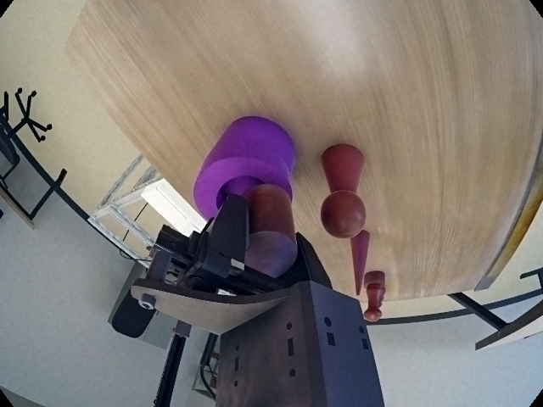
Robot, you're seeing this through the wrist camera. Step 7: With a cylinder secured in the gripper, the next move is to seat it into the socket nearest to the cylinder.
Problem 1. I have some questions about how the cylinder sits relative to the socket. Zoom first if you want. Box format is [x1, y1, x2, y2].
[140, 100, 330, 290]
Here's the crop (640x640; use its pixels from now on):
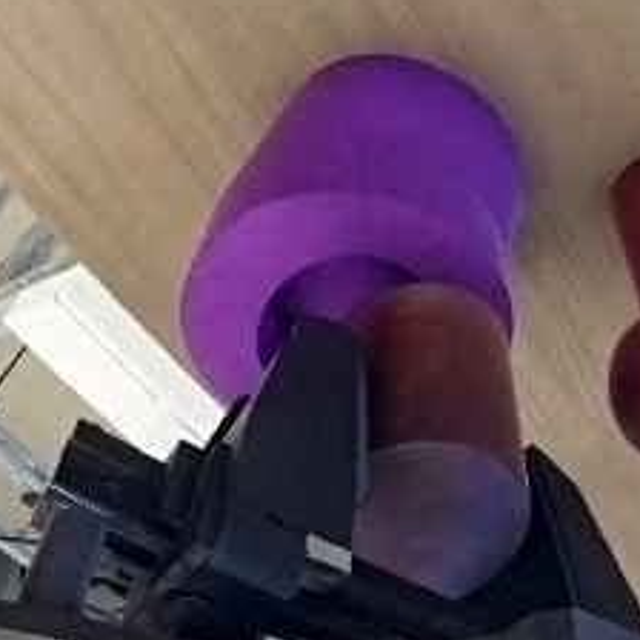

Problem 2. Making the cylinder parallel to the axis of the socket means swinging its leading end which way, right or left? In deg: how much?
1° left

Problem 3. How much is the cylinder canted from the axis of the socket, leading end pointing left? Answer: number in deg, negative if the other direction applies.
-1

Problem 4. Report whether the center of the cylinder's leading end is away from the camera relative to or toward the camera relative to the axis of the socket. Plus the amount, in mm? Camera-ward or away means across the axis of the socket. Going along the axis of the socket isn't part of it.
3.6 mm toward

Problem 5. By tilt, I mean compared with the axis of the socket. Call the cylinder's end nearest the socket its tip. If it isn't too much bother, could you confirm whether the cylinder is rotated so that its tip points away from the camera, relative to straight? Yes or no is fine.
Yes

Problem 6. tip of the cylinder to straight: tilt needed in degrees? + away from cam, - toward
-5°
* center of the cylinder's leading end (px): [409, 373]
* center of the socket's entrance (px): [344, 338]
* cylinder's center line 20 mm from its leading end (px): [408, 448]
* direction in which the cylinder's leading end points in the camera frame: [-0.02, -0.60, 0.80]
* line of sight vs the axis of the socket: 41°
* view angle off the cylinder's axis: 39°
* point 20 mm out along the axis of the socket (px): [337, 410]
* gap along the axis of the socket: 13.1 mm
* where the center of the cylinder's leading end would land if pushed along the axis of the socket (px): [409, 328]
